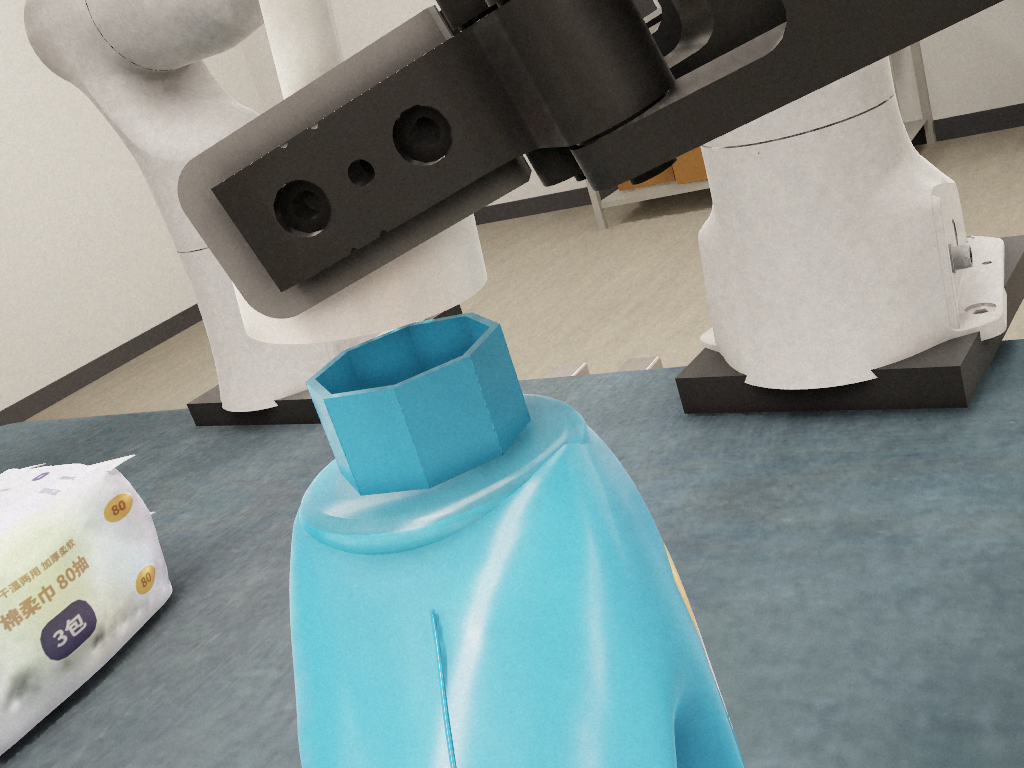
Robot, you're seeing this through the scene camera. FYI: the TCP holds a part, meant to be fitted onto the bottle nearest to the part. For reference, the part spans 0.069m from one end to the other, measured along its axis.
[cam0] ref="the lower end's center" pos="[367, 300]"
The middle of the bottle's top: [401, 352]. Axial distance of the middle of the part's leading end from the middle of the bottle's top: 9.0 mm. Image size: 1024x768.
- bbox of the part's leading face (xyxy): [245, 262, 486, 344]
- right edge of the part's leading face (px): [485, 272]
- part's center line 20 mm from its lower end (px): [334, 163]
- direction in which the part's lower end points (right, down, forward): [0.18, 0.92, 0.35]
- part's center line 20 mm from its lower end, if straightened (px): [318, 167]
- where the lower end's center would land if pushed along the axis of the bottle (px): [387, 356]

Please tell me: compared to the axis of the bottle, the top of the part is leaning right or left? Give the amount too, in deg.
6 deg right

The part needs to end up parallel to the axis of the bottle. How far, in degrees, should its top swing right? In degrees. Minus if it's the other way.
-6

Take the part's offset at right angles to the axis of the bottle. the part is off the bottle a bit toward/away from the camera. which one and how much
away, 1 mm

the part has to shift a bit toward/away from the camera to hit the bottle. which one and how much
toward, 1 mm

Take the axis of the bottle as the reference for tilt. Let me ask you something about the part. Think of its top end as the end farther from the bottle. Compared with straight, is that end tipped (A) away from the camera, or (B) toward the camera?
B

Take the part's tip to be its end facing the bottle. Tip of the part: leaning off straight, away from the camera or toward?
Away

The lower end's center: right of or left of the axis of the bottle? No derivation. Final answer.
left
